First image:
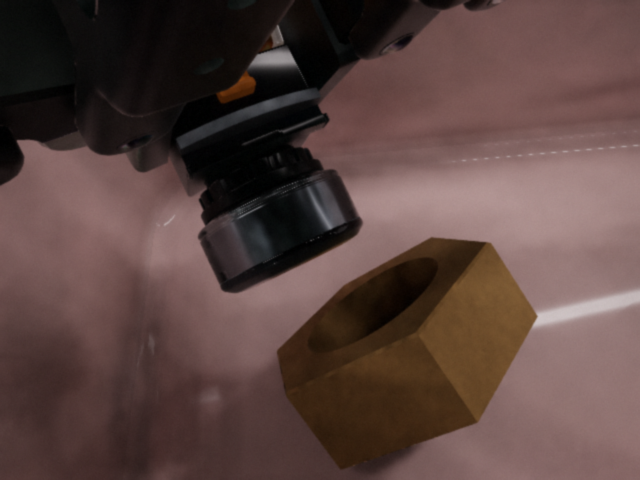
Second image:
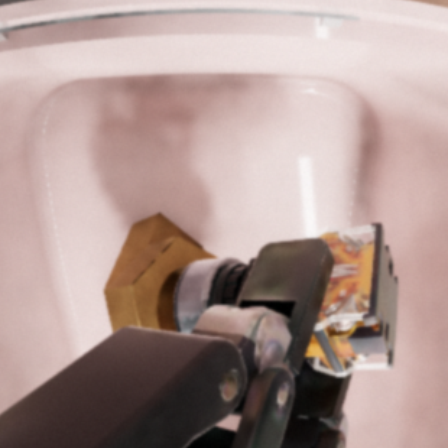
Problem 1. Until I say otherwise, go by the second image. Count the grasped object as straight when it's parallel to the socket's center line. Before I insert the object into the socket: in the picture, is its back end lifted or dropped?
Dropped
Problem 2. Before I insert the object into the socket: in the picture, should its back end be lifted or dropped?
Lifted
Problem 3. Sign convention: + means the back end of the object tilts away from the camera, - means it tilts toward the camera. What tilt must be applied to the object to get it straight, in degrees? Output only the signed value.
-12
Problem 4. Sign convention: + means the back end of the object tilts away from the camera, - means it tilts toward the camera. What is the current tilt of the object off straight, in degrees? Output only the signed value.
+12
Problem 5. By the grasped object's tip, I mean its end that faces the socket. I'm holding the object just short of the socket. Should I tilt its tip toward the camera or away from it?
Away from the camera.
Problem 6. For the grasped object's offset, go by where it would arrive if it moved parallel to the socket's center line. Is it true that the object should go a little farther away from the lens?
Yes
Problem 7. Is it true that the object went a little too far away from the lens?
No
